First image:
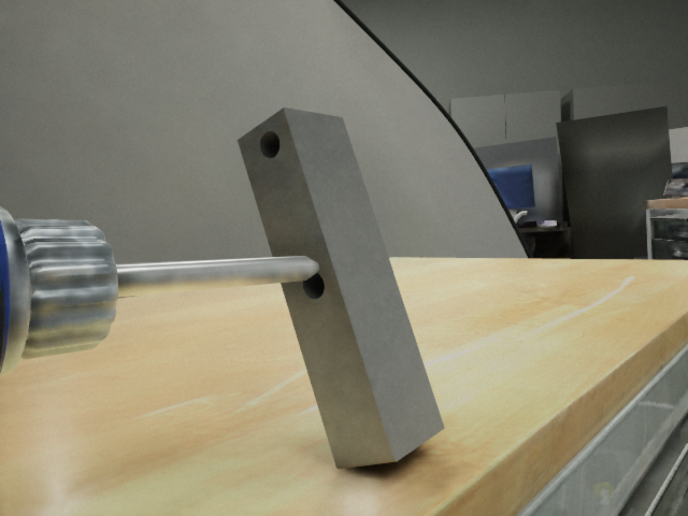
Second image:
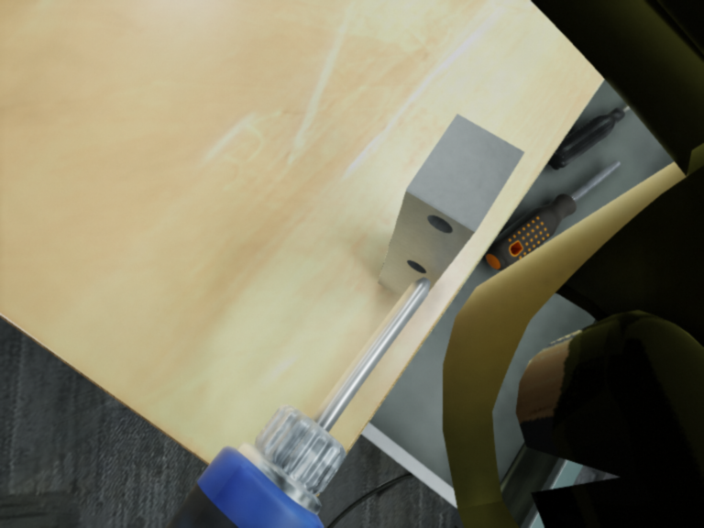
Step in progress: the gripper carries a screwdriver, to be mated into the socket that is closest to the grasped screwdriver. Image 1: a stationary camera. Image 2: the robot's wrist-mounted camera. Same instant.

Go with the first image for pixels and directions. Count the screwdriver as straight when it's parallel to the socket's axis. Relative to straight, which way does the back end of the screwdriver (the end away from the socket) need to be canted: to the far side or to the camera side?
Camera side

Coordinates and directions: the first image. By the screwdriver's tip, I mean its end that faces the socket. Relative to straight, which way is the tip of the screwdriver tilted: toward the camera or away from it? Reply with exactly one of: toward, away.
toward

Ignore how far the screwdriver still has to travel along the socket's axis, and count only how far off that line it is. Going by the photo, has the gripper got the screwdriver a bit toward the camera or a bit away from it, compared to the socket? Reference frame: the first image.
A bit toward the camera, 4 mm.

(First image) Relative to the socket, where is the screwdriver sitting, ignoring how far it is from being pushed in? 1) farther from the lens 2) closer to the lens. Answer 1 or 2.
2

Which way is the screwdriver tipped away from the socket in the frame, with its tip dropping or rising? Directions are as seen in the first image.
dropping

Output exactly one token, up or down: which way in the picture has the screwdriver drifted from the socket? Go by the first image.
up
